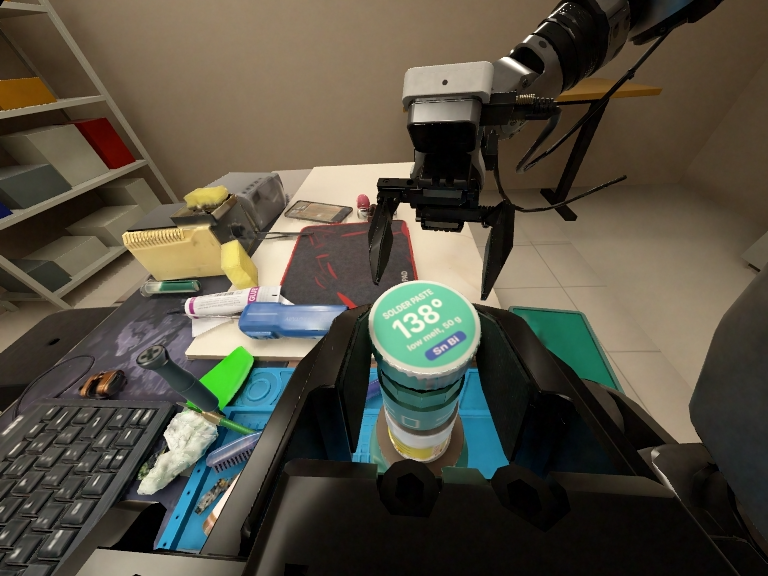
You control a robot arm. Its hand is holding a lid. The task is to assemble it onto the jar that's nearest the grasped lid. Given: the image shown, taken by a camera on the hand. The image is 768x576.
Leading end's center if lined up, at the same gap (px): (421,346)
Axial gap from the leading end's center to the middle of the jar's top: 5 mm

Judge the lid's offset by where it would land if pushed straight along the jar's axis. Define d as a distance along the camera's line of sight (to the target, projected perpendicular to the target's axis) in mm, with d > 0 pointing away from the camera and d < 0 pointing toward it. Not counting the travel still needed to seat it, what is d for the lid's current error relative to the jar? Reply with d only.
3

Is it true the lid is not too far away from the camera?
No
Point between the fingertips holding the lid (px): (420,308)
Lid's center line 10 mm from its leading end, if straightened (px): (422,321)
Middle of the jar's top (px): (420,354)
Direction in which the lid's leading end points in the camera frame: [0.07, 0.66, 0.74]

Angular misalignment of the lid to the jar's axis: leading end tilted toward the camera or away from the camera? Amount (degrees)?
5° away

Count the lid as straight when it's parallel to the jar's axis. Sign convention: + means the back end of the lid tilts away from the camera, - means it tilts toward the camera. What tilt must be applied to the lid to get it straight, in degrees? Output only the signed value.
+5
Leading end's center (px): (421,338)

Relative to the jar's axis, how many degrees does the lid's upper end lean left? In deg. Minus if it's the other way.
-1
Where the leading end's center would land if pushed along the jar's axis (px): (421,346)
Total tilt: 5°
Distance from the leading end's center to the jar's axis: 3 mm
